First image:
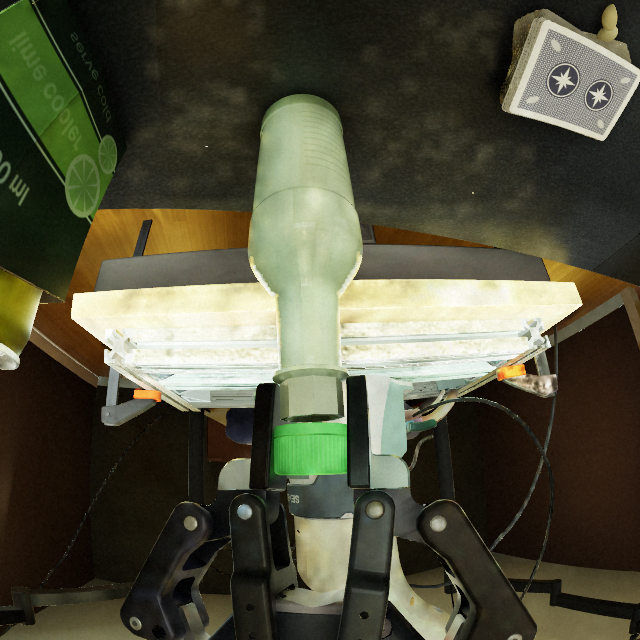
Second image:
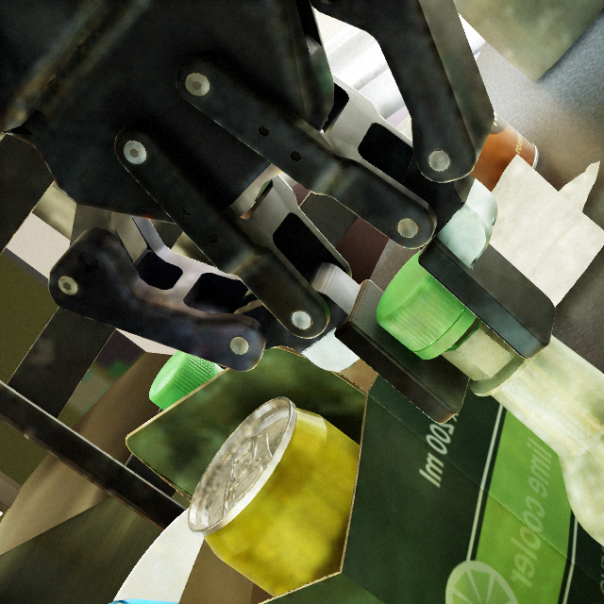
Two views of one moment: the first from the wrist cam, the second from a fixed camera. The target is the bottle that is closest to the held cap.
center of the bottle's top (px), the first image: x=312, y=418
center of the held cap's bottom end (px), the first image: x=313, y=428
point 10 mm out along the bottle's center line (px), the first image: x=314, y=448
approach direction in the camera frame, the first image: [-0.05, -0.91, 0.42]
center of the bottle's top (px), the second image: x=465, y=319
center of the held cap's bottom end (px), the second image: x=454, y=318
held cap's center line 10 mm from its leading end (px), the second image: x=425, y=294
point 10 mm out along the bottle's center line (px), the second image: x=436, y=296
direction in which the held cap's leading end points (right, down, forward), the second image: [0.76, 0.60, 0.23]
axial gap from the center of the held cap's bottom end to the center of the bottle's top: 3 mm
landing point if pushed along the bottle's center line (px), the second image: x=463, y=325
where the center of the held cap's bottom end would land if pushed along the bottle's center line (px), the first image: x=312, y=419

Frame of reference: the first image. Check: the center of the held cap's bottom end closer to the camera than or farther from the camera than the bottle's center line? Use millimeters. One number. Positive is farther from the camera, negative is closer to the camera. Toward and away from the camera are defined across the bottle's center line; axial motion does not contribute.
2

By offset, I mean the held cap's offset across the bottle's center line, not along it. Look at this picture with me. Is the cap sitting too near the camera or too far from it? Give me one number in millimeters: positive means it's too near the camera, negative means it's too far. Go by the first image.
-2 mm

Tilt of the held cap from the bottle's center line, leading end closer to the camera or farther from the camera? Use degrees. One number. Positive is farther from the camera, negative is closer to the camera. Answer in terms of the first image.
2

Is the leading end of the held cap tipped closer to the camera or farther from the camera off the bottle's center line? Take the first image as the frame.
farther
